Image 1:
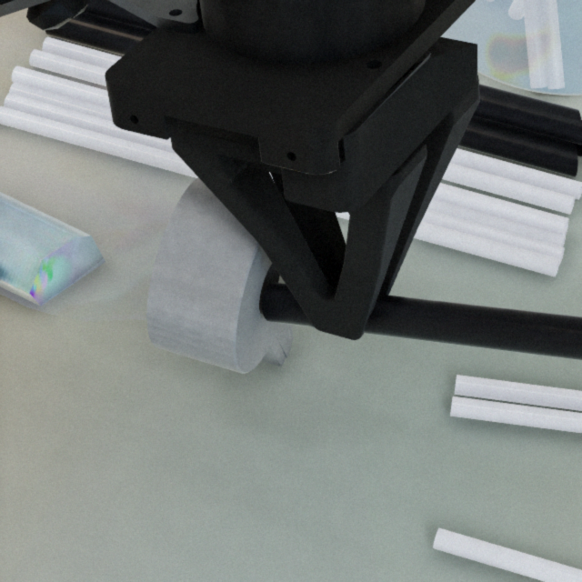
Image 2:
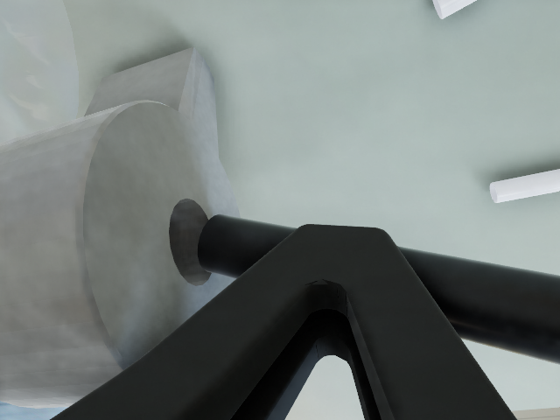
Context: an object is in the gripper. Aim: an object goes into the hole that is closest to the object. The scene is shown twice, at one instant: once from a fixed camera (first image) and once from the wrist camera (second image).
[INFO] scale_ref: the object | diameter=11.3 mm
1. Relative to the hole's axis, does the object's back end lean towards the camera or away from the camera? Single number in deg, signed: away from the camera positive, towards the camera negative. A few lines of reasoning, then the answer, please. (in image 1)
If it were straight, the object would be seen about 75° from end-on
It's seen about 56° from end-on
Its back end leans 75 - 56 = 19° towards the camera, so its leading end points away from the camera
Final answer: -19
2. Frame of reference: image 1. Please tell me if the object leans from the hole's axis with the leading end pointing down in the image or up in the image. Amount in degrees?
8° down
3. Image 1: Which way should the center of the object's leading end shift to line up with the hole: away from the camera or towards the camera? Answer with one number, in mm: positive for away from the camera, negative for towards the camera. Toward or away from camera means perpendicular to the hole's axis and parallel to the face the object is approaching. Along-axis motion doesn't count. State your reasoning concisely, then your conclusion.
Image 1: leading end at (272, 302), hole at (269, 286)
Image 2: leading end at (215, 242), hole at (194, 241)
Let g be the gap along the axis, d the offset away from image 1's camera, and s the offset downward in image 1
s ≈ 4.0 mm
In image 1 it looks 2.0 mm out along the axis: 0.97 g + 0.26 d = 2.0
In image 2 it looks 1.0 mm across the axis (down is positive): -1.0 d + 0.07 s = 1.0
Solving: g = 2.3 mm, d = -0.7 mm
Final answer: 0.7
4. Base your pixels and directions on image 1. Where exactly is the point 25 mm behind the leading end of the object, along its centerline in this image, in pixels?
(346, 310)
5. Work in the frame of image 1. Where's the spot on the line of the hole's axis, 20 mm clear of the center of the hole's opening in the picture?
(334, 305)
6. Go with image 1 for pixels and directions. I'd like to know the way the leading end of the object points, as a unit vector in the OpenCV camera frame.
[-0.83, -0.09, 0.55]
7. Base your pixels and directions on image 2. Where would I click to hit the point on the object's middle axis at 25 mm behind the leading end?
(340, 270)
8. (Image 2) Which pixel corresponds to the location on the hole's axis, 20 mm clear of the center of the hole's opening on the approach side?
(298, 222)
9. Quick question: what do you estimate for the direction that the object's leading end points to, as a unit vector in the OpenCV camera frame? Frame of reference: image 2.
[-0.90, -0.15, 0.41]
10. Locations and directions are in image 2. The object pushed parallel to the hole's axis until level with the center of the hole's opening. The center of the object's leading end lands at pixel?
(205, 244)
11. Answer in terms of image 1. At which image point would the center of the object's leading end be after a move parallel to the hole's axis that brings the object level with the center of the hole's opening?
(265, 300)
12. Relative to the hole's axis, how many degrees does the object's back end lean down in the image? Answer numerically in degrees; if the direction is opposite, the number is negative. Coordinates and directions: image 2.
19
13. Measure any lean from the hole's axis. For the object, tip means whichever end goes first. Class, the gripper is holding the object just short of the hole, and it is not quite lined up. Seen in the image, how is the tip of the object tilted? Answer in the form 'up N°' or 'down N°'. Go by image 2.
up 19°
